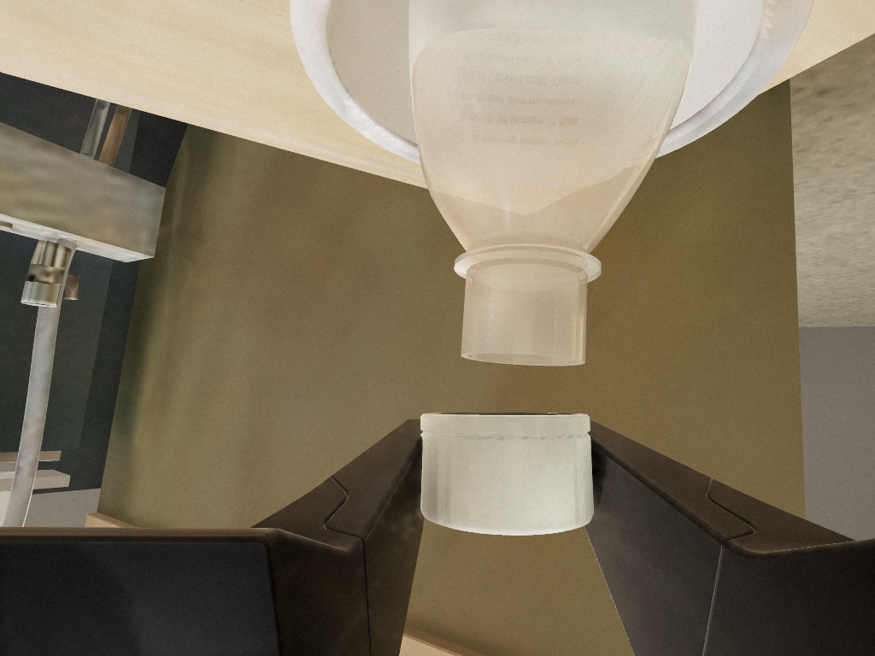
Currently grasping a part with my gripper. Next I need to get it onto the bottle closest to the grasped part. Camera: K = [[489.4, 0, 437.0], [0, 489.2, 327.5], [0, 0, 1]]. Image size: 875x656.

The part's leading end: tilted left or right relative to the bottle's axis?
Left

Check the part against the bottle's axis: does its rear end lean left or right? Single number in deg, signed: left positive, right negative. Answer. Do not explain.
-4.2

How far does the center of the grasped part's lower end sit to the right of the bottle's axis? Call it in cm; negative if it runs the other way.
-0.31

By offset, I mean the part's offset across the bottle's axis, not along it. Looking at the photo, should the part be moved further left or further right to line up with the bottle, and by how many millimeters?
Further right, 3.1 mm

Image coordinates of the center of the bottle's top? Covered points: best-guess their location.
(521, 360)

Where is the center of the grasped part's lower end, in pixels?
(503, 413)

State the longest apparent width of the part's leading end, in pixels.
169 px

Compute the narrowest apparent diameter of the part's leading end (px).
4 px

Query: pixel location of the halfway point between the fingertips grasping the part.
(489, 442)

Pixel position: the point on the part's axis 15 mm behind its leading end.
(504, 493)

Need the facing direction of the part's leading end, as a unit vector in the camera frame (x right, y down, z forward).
[0.00, -0.99, 0.15]

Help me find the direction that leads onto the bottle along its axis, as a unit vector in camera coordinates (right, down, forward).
[0.08, -0.99, 0.15]

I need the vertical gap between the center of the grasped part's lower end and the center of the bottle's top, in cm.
1.10 cm

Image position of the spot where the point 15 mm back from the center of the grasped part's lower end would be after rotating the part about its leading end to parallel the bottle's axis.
(498, 492)

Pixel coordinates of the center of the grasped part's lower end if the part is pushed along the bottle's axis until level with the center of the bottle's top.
(506, 357)
